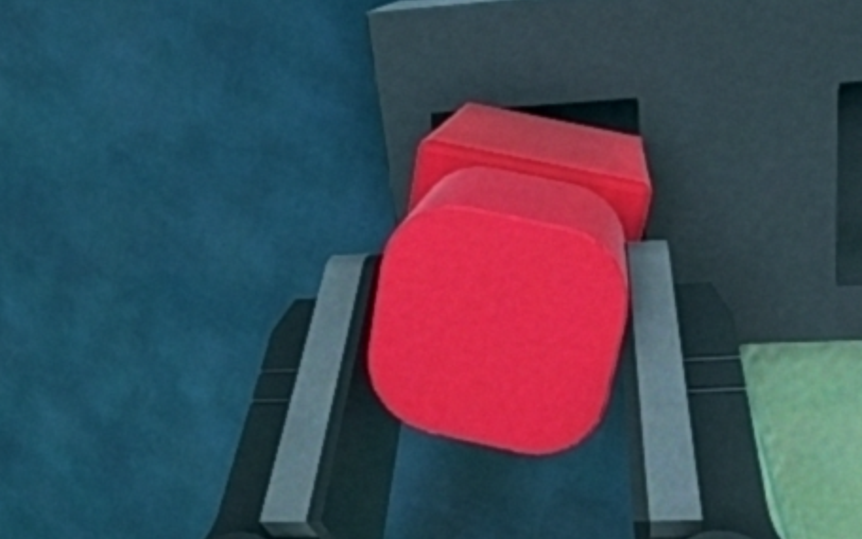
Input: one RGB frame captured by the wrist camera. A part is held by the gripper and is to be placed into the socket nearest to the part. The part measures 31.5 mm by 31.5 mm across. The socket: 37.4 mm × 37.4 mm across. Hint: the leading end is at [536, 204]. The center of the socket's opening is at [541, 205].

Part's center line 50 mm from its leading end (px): [502, 308]
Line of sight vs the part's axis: 15.4°
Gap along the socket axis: 4 mm
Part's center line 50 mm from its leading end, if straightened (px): [500, 333]
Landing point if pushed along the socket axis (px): [538, 197]

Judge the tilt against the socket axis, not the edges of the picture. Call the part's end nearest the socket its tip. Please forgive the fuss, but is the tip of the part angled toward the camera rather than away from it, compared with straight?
No

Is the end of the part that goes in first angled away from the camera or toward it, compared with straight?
away

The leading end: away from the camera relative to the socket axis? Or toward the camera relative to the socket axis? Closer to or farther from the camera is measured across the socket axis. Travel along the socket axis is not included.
Toward

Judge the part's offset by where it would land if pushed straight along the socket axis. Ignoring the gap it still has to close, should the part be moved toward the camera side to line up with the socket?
No

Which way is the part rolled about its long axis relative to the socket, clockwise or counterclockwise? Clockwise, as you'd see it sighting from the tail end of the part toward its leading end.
Clockwise

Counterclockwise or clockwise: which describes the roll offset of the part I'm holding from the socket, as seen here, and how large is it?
Clockwise, 15.5°.

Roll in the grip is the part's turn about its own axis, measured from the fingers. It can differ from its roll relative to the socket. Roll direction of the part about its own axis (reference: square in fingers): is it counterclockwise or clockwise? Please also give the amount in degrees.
Clockwise, 15.4°

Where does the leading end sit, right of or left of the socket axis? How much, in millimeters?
Left, 1 mm

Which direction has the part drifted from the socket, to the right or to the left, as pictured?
It has drifted to the left.
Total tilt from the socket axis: 3.7°
